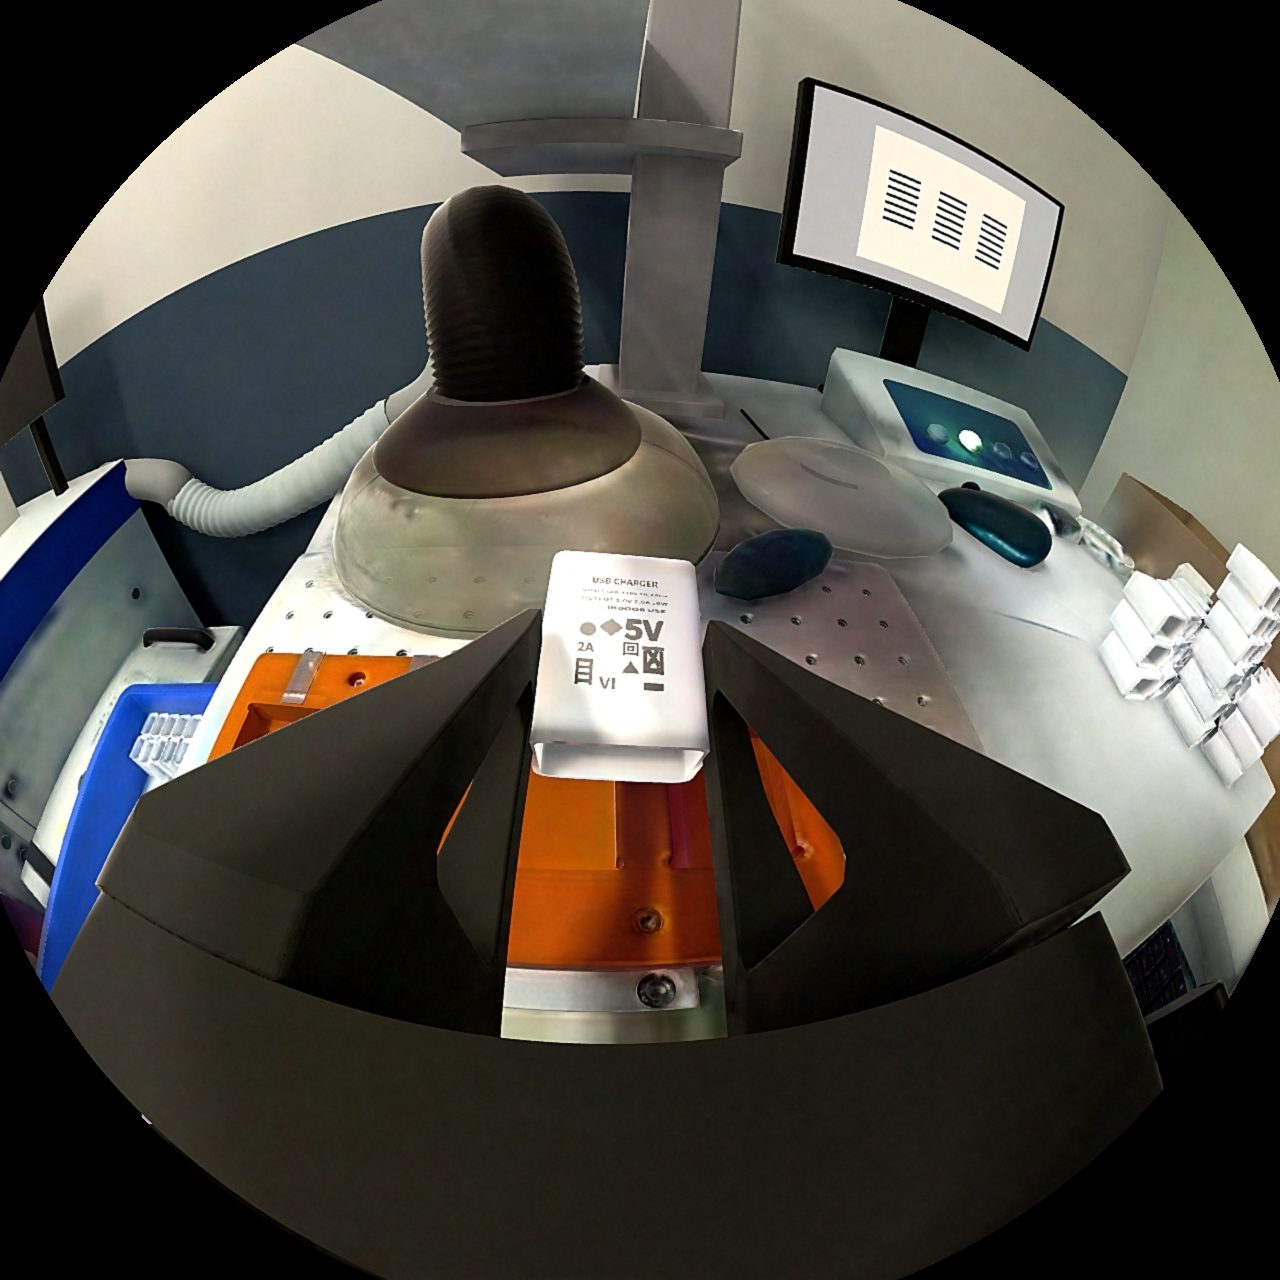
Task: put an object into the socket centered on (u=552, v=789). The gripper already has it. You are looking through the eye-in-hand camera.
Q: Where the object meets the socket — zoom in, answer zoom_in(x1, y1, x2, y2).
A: zoom_in(370, 450, 870, 950)
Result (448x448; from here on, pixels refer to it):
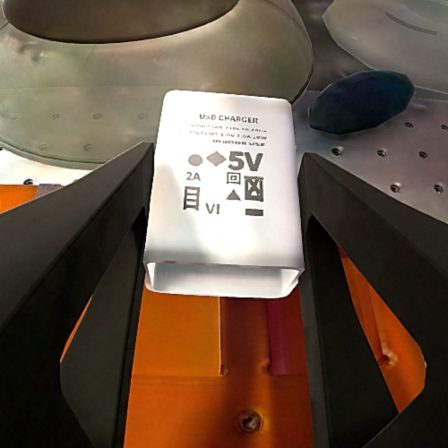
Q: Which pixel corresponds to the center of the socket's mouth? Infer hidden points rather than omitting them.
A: (163, 304)
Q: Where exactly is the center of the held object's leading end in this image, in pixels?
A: (219, 213)
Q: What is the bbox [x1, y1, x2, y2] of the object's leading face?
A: [150, 139, 282, 298]
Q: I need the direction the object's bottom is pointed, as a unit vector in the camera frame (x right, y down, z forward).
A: [-0.12, 0.53, 0.84]
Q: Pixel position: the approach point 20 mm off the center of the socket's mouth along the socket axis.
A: (157, 272)
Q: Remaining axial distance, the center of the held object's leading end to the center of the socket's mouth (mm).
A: 32.4 mm
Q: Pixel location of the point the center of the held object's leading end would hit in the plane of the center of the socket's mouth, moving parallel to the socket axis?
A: (216, 274)
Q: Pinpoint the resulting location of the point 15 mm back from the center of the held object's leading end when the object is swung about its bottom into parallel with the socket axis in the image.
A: (221, 174)
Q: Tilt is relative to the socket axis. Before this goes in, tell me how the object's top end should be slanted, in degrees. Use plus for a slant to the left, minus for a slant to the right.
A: +2°
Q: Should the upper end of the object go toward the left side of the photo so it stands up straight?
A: Yes
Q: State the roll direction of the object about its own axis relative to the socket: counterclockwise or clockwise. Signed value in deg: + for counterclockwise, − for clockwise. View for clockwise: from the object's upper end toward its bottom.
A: -2
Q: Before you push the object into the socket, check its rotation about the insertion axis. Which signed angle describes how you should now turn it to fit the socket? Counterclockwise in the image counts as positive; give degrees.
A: +2°
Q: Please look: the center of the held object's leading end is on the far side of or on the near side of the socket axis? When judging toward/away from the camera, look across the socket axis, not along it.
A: Far side
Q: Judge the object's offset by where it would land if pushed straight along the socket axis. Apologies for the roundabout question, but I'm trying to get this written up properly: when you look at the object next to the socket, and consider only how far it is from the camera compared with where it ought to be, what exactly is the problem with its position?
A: It's too far from the camera
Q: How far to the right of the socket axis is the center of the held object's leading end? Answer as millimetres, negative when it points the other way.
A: 17.7
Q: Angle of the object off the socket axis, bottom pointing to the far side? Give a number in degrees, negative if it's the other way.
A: 12
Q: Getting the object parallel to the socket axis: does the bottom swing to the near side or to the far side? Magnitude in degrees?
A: Near side, 12°
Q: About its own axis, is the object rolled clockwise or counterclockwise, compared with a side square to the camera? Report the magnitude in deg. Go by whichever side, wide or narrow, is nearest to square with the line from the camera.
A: Counterclockwise, 7°
